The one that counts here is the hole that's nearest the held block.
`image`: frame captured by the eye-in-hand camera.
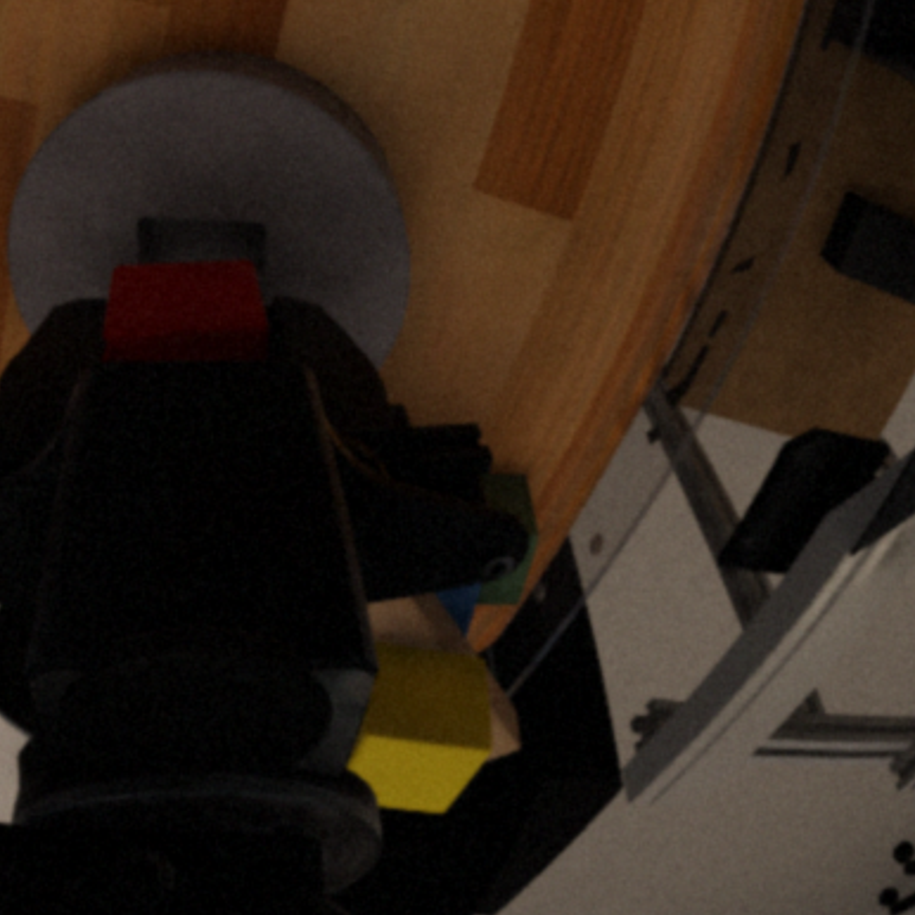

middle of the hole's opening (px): (201, 278)
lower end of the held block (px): (186, 320)
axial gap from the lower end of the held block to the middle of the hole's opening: 2.18 cm
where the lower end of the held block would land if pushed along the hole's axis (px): (202, 279)
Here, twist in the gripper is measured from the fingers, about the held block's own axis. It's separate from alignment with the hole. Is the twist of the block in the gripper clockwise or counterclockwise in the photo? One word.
counterclockwise
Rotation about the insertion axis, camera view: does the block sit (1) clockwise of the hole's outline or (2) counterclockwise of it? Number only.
2
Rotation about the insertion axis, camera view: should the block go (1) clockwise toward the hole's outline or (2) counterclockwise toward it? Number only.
1
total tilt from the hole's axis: 11°
